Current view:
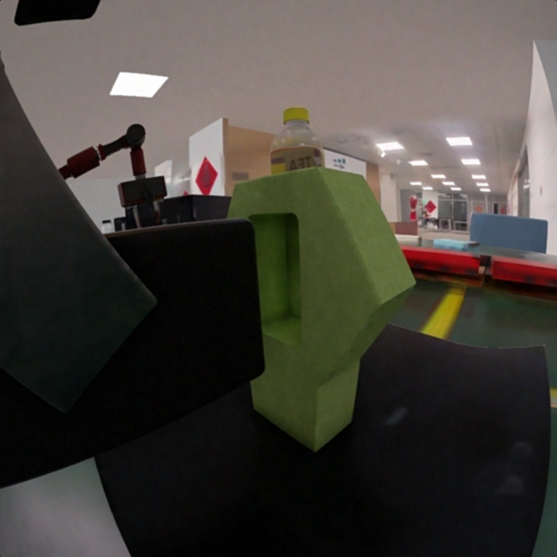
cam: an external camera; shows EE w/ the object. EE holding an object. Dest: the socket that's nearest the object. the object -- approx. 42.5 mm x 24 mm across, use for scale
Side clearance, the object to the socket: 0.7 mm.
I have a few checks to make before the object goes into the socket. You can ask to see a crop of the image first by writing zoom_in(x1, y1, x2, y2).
zoom_in(120, 120, 440, 440)
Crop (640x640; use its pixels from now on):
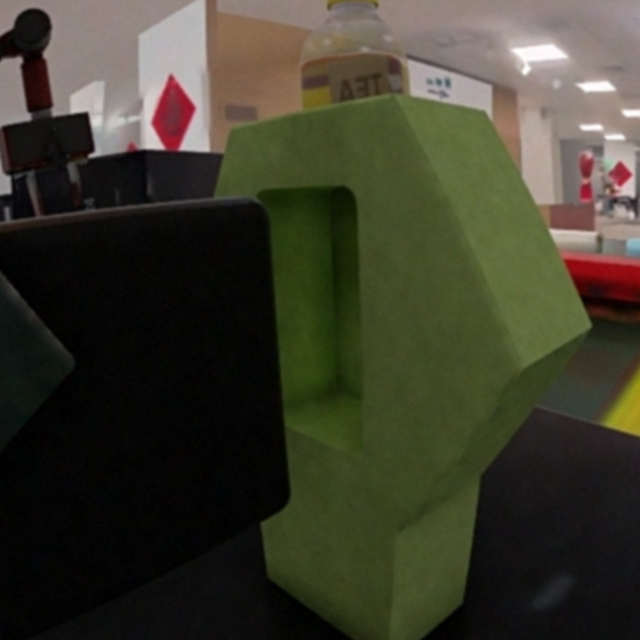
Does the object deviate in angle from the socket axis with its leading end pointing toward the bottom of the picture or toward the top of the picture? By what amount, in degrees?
up, 1.7°
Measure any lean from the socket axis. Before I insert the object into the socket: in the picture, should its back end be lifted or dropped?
Lifted
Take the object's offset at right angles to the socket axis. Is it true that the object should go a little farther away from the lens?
Yes
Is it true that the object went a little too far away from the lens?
No
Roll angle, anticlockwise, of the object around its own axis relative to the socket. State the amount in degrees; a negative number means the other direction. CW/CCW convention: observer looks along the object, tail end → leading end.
0.8
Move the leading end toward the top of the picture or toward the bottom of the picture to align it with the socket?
up
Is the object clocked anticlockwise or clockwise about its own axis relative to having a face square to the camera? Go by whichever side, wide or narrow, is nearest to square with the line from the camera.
clockwise
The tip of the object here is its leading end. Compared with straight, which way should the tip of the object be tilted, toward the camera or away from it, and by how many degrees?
Toward the camera, 4.8°
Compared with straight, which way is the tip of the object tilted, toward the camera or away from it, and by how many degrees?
Away from the camera, 4.8°
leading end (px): [231, 350]
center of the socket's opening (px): [305, 319]
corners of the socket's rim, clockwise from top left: [253, 189], [356, 184], [363, 461], [269, 418]
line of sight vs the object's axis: 55.2°
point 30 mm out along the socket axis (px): [140, 361]
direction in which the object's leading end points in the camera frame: [0.68, -0.20, 0.70]
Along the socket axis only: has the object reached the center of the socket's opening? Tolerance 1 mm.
no
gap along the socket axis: 18 mm
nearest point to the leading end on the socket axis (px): [213, 342]
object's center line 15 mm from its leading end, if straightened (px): [134, 376]
